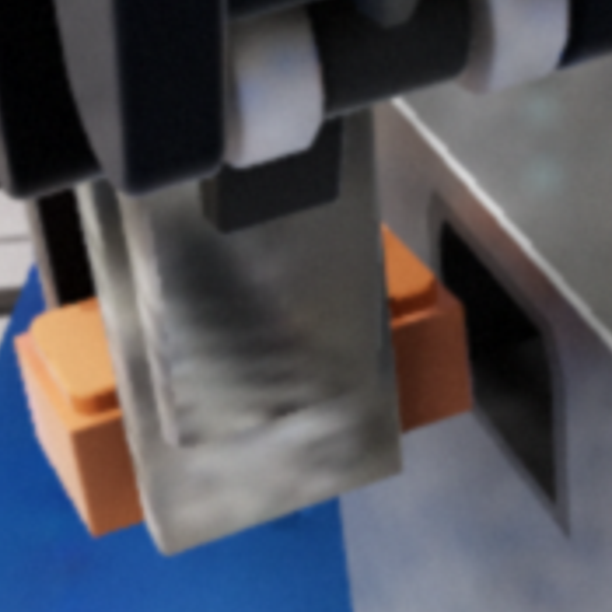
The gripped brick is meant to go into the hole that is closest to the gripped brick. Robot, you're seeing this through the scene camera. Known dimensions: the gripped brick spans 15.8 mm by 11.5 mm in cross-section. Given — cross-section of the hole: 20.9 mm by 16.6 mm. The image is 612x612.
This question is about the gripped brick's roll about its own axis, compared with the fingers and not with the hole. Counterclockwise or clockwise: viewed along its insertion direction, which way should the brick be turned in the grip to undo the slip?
It should be turned clockwise in the grip.
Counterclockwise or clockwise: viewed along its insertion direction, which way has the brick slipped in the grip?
It has slipped counterclockwise in the grip.
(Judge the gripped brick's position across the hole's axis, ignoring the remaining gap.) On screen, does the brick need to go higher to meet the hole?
No
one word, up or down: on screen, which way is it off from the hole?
up
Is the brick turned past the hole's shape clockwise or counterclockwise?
counterclockwise
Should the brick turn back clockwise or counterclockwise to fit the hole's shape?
clockwise
